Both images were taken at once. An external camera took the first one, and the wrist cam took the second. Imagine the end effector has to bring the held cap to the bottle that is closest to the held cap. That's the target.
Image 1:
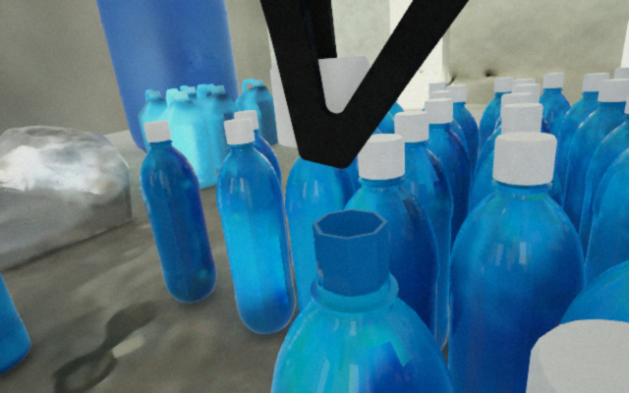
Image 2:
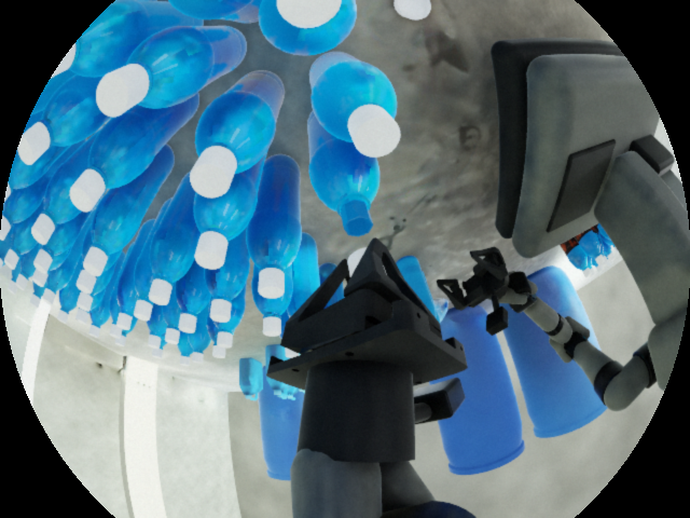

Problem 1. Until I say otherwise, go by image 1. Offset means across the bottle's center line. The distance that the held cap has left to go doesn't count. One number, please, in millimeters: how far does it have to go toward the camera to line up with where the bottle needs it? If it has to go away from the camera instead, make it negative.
+6 mm
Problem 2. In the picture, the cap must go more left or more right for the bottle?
More right
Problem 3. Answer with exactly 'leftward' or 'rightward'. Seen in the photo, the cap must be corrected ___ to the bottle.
rightward
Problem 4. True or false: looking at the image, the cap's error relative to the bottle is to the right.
False
